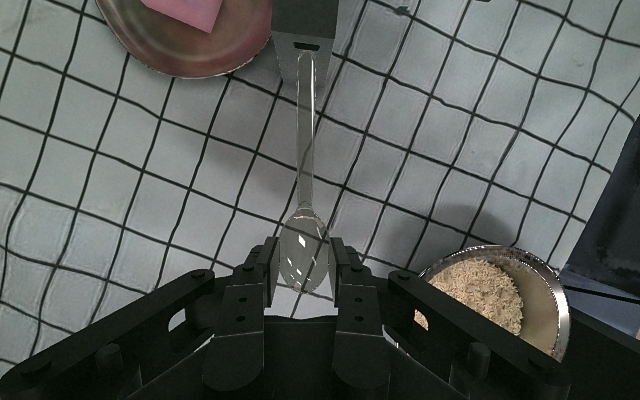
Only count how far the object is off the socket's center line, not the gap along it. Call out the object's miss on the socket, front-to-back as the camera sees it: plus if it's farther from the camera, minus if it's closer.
-3.1 mm

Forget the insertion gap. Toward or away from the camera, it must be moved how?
Away from the camera

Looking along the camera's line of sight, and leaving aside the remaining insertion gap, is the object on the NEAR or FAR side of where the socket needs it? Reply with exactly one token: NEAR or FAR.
NEAR

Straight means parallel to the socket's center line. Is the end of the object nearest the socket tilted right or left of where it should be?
left
